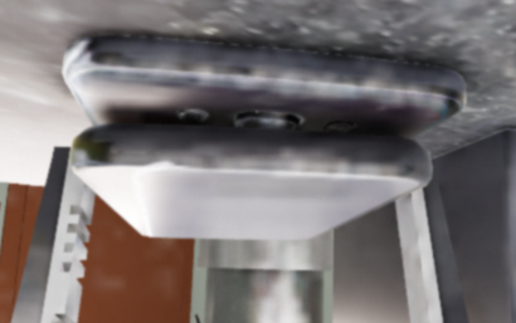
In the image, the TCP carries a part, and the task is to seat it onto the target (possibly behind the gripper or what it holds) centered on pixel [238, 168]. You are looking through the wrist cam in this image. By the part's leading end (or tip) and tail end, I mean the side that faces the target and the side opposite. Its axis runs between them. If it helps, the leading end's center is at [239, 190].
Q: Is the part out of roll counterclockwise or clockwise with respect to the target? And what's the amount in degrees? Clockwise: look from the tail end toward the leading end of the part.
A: 2 degrees counterclockwise
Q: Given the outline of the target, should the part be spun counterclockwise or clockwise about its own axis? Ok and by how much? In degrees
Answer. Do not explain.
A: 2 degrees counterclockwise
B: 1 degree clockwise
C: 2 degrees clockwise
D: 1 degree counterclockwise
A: C
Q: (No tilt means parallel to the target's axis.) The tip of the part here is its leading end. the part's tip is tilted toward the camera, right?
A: no
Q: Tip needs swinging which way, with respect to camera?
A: Toward the camera.
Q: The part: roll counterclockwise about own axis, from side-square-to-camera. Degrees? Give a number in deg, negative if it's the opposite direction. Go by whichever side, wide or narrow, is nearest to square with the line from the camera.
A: -3
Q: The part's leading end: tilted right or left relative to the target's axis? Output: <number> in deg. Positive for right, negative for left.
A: -1
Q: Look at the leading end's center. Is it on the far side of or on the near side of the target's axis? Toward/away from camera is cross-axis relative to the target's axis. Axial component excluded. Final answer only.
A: Far side
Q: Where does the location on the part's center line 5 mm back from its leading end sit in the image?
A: [239, 205]
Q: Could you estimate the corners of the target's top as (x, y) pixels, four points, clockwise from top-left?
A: [63, 76], [474, 110], [302, 201], [136, 194]
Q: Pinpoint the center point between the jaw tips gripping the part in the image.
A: [251, 169]
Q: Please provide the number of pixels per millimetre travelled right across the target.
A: 3.3
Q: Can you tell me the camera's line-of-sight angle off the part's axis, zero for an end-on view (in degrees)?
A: 80
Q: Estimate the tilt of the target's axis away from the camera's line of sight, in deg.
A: 80
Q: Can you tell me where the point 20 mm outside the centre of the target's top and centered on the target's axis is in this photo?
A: [236, 235]
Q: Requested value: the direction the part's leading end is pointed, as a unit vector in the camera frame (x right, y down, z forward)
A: [0.01, -0.97, 0.24]
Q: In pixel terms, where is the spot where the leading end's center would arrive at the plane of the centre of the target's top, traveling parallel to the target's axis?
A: [240, 173]
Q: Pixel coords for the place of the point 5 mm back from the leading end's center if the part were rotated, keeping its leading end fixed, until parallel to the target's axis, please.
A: [238, 205]
